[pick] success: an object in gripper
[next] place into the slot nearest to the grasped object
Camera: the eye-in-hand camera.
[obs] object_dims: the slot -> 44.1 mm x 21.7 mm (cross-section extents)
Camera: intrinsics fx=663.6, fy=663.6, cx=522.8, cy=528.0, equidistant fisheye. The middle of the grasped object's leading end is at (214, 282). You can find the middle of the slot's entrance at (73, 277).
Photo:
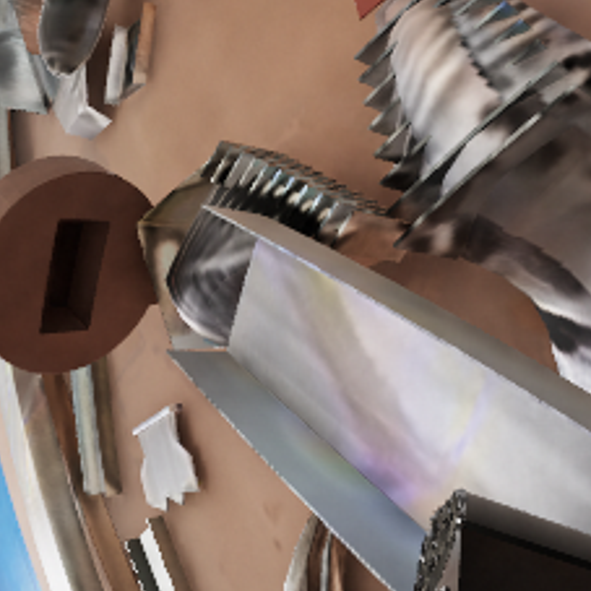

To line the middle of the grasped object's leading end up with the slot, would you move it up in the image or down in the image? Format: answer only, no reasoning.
down
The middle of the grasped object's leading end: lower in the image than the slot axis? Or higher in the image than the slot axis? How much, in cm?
higher, 1.26 cm
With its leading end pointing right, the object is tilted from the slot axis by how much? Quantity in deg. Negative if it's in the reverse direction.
5
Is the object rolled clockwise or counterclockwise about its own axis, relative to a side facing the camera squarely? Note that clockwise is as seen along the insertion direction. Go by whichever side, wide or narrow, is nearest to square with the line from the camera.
counterclockwise
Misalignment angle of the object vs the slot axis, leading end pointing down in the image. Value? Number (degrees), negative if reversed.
9
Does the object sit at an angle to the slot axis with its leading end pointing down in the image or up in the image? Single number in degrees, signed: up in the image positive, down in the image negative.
-9
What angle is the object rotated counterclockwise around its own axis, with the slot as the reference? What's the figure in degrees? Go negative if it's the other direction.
-1
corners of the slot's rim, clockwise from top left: (58, 219), (111, 220), (88, 330), (39, 334)
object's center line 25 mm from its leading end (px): (250, 310)
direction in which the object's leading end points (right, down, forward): [-0.70, -0.55, 0.46]
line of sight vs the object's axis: 29°
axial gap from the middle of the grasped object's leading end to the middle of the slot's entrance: 7.74 cm
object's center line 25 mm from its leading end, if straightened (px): (261, 316)
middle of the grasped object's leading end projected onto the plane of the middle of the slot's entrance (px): (112, 211)
